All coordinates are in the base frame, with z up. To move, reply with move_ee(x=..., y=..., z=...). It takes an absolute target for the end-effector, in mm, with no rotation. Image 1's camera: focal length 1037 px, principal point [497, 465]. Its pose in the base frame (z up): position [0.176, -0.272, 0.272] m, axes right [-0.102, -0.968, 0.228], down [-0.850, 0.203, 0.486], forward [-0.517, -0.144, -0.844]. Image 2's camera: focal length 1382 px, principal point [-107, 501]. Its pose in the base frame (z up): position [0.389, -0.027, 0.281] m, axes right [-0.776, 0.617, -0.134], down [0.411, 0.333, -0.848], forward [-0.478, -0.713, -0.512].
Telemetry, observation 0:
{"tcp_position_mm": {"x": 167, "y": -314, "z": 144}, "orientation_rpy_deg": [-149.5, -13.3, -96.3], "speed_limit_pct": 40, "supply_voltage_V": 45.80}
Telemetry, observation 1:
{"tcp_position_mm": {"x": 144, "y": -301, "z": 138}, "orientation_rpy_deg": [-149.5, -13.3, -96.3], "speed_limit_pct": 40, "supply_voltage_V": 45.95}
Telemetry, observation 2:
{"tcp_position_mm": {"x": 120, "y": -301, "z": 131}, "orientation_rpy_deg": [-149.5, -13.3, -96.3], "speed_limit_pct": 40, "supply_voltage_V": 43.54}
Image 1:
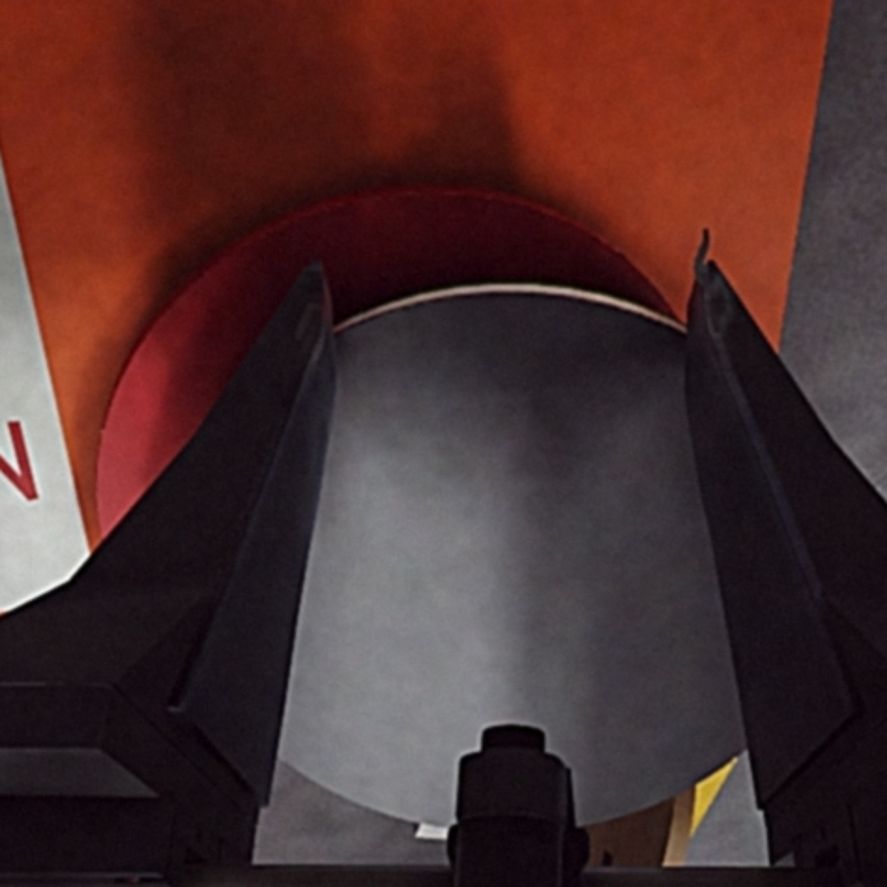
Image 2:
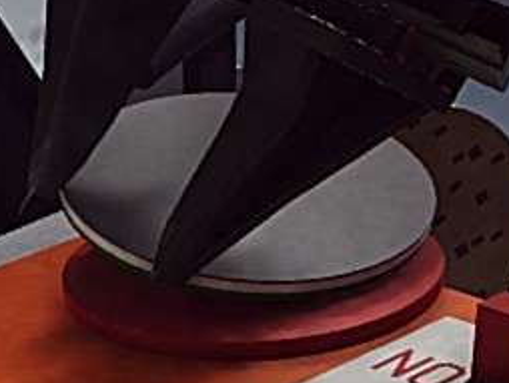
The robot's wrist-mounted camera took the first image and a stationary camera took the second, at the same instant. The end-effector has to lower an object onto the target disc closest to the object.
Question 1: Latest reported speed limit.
40%
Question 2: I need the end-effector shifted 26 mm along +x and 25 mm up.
move_ee(x=146, y=-301, z=156)
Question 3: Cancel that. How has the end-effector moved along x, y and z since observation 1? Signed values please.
{"x": -24, "y": 0, "z": -7}
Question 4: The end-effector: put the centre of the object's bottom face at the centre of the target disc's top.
move_ee(x=131, y=-290, z=115)
